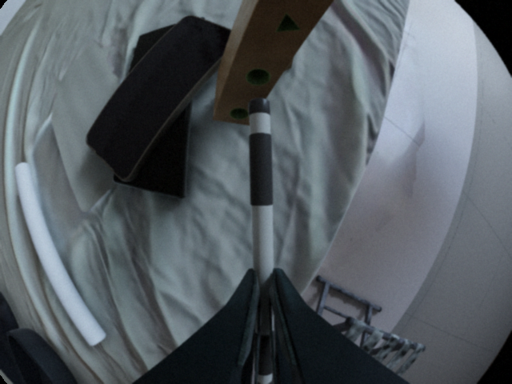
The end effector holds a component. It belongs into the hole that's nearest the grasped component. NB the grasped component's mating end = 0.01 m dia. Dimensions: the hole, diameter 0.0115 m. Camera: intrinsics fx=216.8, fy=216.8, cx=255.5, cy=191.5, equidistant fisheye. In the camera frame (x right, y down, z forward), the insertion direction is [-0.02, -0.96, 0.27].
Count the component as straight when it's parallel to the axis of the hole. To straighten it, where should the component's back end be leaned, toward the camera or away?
It should be leaned toward the camera.

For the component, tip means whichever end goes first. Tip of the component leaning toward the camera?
Yes

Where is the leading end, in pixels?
[259, 101]

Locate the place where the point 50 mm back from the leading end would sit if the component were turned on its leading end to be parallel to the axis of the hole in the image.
[262, 210]

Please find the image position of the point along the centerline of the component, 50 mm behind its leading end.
[262, 212]

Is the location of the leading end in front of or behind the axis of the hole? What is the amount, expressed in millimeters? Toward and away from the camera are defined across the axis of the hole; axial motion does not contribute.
Behind, 0.6 mm

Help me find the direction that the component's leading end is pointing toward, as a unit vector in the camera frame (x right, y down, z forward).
[-0.02, -1.00, -0.01]

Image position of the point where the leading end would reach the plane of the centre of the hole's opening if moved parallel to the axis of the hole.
[258, 78]

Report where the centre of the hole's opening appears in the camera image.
[258, 77]
